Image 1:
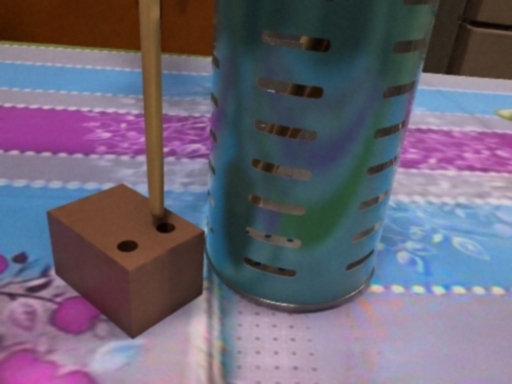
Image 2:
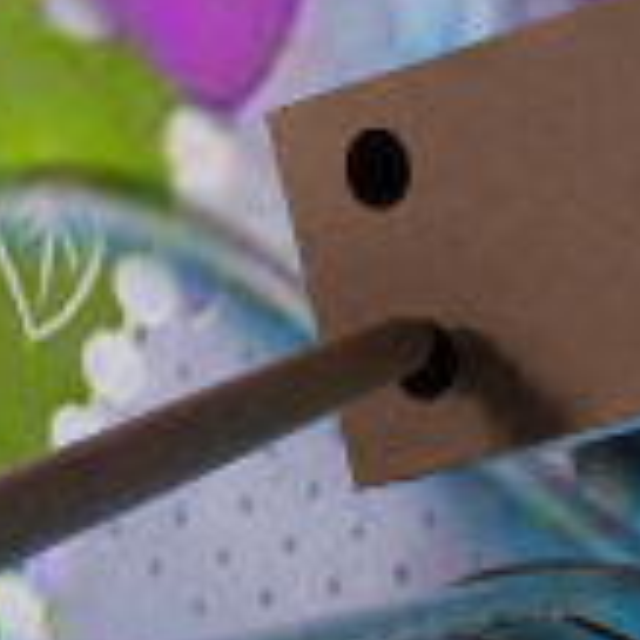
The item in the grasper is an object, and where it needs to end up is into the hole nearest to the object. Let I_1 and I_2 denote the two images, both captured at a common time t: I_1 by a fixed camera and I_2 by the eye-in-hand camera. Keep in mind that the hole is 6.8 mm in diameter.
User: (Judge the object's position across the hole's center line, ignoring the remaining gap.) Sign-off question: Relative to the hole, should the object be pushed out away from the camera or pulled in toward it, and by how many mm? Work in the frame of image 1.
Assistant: In toward the camera, 0.9 mm
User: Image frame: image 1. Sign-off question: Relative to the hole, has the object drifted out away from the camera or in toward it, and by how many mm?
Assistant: Out away from the camera, 0.9 mm
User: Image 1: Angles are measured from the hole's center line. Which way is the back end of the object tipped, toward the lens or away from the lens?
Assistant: Away from the lens
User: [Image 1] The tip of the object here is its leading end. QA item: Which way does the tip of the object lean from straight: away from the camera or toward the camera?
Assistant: The tip leans 13° toward the camera.
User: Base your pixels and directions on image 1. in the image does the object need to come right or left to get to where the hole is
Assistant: right
